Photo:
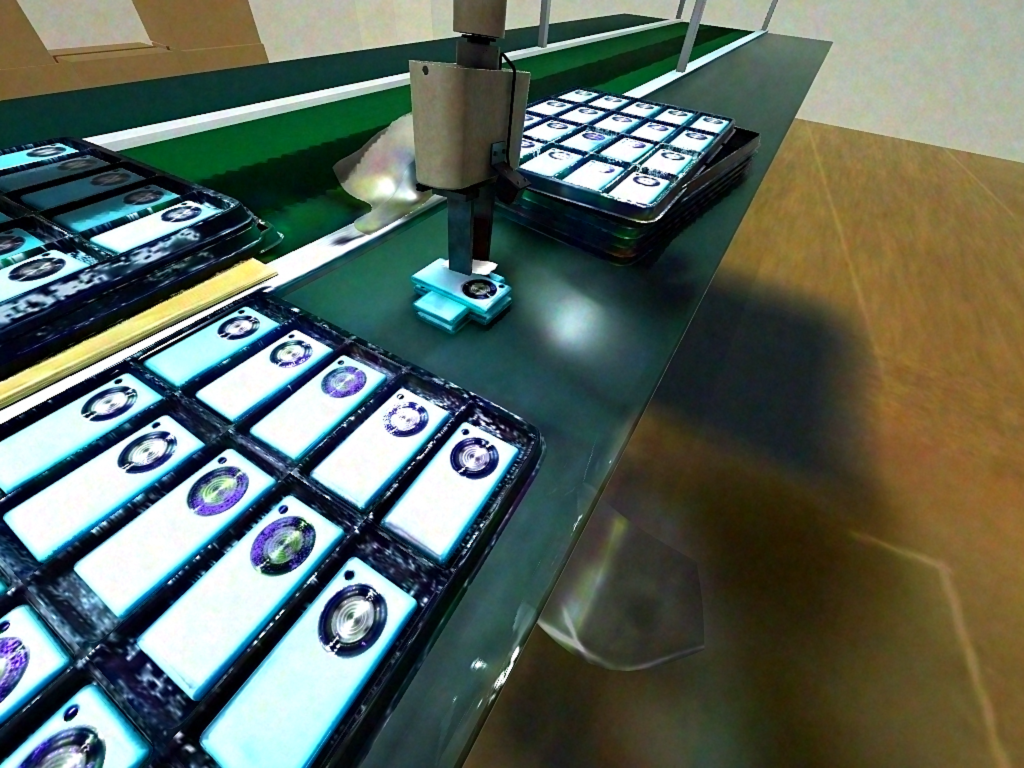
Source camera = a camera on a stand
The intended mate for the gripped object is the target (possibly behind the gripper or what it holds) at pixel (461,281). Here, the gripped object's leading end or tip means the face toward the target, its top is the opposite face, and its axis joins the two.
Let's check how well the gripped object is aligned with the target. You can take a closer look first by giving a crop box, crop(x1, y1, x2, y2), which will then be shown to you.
crop(360, 160, 590, 390)
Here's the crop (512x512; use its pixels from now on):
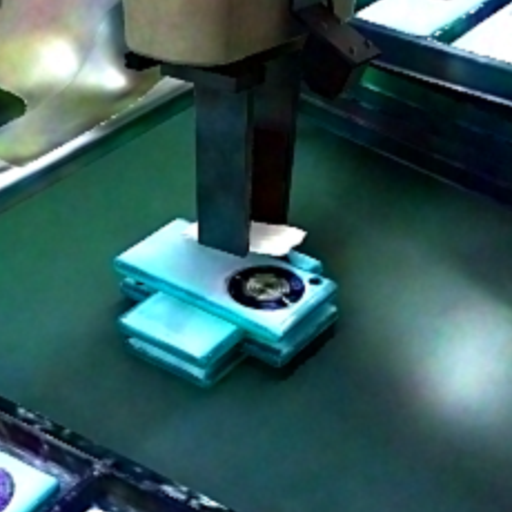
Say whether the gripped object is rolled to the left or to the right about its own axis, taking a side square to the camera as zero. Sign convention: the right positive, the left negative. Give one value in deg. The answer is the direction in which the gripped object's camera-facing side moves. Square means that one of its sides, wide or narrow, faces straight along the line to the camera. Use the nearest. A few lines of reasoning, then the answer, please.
Across its leading end, its midline runs from [193, 228] to [298, 248]
Square to the camera, that would run from [183, 239] to [304, 236]
So it's rolled about 31° to the left
Answer: -31
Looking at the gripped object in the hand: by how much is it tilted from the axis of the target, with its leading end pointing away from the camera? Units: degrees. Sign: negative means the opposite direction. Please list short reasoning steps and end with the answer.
Leading end at [244, 238]
10 mm back along its center line: [243, 218]
If it were straight, that would be at [244, 220]
The difference has a component of 2.0 px further from the camera
At about 1.05 px/mm, that's 2.0 / 1.05 = 1.9 mm
Its top leans asin(1.9 / 10) = 11° that way, so its leading end points nearer to the camera
Answer: -11
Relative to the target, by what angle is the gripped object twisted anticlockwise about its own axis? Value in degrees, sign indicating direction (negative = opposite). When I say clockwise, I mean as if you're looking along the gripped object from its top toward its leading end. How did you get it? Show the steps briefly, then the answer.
Across its leading end, its midline runs from [193, 228] to [298, 248]
Matched to the target, that would run from [197, 226] to [294, 250]
So it's rolled about 6° anticlockwise
Answer: +6
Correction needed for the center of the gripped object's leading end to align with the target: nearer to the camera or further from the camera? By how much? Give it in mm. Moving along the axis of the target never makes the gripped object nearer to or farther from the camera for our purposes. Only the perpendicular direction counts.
Nearer, 11.7 mm
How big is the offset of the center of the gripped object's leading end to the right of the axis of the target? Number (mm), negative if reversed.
+10.5
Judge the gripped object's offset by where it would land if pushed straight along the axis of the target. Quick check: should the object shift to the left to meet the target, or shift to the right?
It should shift to the left.
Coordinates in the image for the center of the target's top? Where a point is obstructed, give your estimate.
[225, 269]
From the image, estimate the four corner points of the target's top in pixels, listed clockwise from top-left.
[112, 257], [179, 215], [338, 281], [277, 332]
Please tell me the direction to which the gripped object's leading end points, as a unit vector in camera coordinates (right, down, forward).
[-0.01, 0.80, 0.60]
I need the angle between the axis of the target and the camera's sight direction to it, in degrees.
57°
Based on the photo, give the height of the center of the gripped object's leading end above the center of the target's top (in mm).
11.0 mm
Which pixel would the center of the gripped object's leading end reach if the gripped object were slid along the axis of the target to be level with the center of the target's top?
[245, 256]
